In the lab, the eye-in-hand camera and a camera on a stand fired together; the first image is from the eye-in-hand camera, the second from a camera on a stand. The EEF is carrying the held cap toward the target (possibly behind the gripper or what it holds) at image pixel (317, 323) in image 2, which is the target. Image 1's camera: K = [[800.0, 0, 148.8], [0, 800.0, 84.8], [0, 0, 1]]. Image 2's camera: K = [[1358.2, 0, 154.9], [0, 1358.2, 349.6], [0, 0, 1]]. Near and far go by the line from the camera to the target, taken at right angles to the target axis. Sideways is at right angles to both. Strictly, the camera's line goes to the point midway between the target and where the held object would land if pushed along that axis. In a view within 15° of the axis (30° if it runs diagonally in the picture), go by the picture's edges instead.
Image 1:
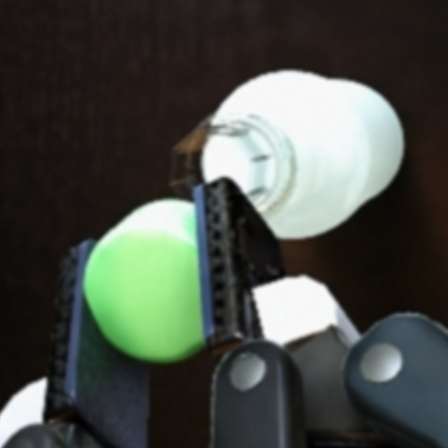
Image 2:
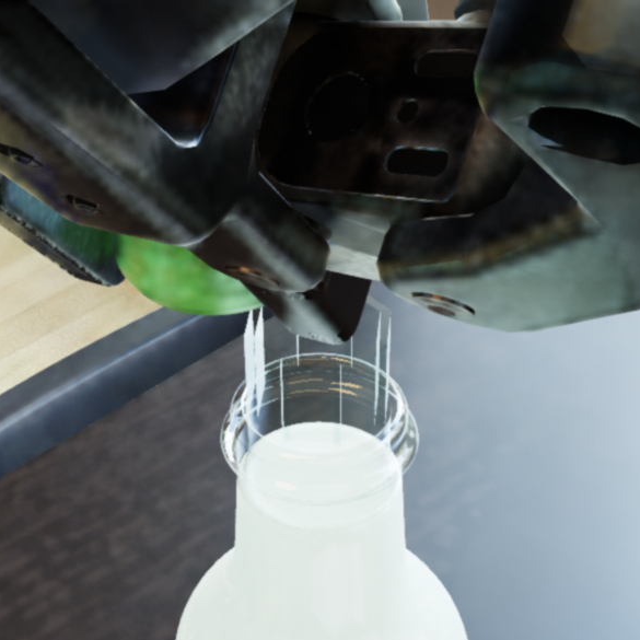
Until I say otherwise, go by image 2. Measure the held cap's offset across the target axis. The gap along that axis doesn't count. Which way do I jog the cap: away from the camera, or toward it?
away
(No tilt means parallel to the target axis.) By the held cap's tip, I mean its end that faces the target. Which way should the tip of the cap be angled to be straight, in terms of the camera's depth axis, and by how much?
Toward the camera, 9°
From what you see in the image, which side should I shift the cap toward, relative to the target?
The right
